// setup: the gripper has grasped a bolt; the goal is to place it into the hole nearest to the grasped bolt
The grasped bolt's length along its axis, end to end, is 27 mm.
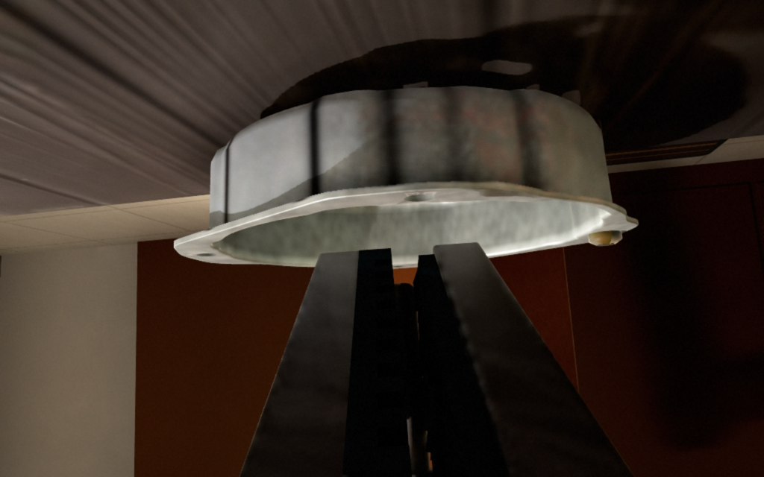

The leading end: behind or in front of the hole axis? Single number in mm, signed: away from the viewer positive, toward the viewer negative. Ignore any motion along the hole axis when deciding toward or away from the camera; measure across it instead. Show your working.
Leading end at (400, 284), hole at (419, 197)
Gap along the axis ≈ 13.2 mm
Pushed straight in, it lands at (394, 194)
Its miss has a component of 5.5 px toward the viewer
Scale that way ≈ 1.56 px/mm
Offset = 5.5 / 1.56 = 3.5 mm
Answer: -3.5

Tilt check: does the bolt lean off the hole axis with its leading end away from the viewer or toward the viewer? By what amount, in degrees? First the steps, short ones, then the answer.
Leading end at (400, 284)
20 mm back along its center line: (411, 433)
If it were straight, that would be at (409, 431)
The difference has a component of 2.4 px toward the viewer
At about 1.33 px/mm, that's 2.4 / 1.33 = 1.8 mm
Its back end leans asin(1.8 / 20) = 5° that way, so its leading end points away from the viewer
Answer: 5 degrees away

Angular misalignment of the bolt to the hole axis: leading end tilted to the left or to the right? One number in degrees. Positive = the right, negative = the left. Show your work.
Leading end at (400, 284)
20 mm back along its center line: (411, 433)
If it were straight, that would be at (409, 431)
The difference has a component of 2.5 px to the right
At about 7.43 px/mm, that's 2.5 / 7.43 = 0.3 mm
Its back end leans asin(0.3 / 20) = 1° that way, so its leading end points to the left
Answer: -1

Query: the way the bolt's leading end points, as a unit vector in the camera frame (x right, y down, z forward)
[-0.07, -0.97, 0.25]

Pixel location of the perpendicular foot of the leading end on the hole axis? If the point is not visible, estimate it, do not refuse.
(425, 285)
